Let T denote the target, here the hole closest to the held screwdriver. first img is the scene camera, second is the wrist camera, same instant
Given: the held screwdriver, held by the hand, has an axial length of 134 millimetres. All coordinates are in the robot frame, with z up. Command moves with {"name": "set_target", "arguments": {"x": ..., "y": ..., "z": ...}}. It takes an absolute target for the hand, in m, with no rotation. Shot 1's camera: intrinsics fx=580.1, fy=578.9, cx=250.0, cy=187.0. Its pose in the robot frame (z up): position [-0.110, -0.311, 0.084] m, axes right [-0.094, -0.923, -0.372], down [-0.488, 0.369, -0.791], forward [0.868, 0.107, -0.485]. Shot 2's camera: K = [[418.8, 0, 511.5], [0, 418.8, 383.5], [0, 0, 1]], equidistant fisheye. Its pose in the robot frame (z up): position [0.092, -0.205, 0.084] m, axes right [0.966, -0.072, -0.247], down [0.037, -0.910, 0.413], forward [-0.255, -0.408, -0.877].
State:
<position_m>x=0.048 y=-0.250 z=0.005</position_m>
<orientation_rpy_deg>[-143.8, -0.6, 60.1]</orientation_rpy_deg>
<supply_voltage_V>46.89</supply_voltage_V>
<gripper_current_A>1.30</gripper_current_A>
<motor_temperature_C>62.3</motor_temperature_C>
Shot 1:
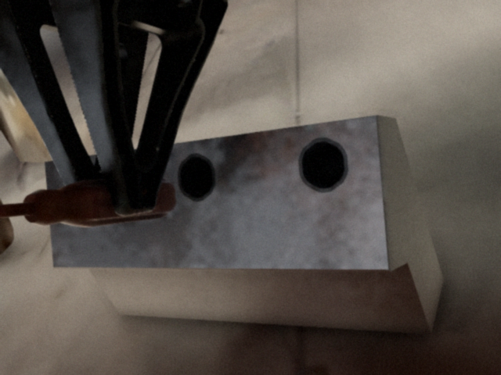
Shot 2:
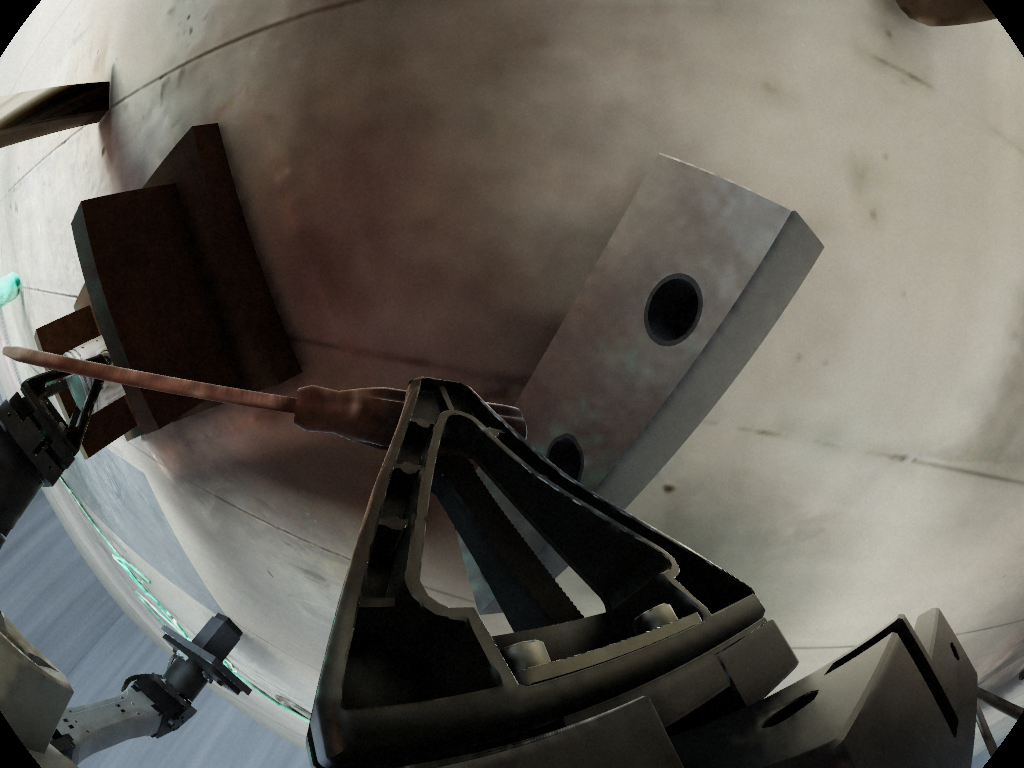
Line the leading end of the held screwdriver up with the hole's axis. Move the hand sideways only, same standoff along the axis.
{"name": "set_target", "arguments": {"x": 0.049, "y": -0.255, "z": 0.010}}
